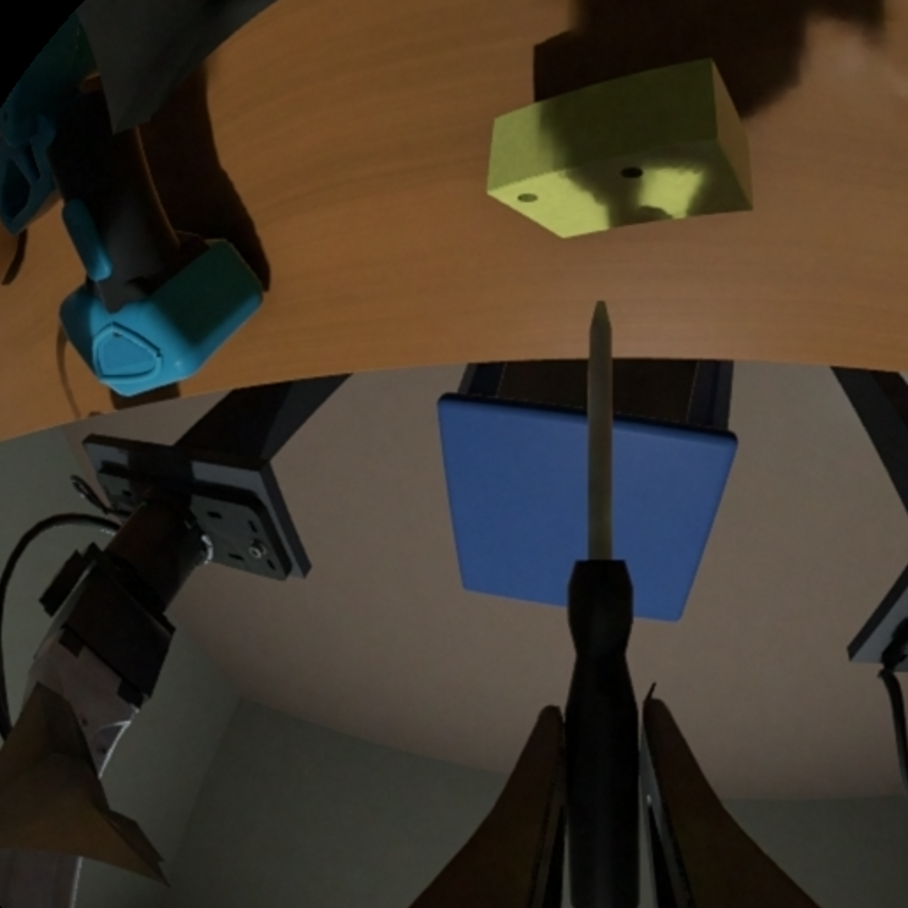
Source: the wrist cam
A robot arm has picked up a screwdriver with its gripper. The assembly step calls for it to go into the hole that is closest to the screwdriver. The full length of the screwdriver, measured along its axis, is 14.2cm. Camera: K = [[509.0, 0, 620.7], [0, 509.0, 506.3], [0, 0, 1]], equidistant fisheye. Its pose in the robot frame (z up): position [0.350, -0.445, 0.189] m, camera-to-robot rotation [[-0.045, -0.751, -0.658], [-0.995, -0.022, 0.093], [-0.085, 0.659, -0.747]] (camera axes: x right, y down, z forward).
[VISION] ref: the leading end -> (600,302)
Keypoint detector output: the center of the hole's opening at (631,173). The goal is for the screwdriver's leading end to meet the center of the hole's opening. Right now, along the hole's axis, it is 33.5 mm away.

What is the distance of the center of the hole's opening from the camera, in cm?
12.8 cm
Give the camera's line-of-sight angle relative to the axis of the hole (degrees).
60
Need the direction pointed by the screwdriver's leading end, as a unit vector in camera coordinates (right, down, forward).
[-0.01, -0.99, 0.11]
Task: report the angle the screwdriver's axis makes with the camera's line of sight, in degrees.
61
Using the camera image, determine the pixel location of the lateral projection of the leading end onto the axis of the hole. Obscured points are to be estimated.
(631,302)
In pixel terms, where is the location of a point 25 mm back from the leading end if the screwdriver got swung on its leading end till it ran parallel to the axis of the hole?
(599,413)
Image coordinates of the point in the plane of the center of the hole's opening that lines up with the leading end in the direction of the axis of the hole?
(603,173)
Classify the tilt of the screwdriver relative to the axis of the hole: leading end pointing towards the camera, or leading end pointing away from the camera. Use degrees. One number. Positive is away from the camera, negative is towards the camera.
14
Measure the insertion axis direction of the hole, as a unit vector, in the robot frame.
[0.83, 0.00, -0.56]
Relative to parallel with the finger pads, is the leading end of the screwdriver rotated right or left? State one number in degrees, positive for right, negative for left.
0
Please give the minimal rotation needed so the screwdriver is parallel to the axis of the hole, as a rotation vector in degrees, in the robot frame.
[-1, -14, -2]
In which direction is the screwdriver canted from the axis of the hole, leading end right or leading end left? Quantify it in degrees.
1 deg left
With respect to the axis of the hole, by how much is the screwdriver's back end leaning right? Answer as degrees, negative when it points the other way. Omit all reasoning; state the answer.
1
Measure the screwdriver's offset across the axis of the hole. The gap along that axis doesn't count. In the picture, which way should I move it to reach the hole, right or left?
right
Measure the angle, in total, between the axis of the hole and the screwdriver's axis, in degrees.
14
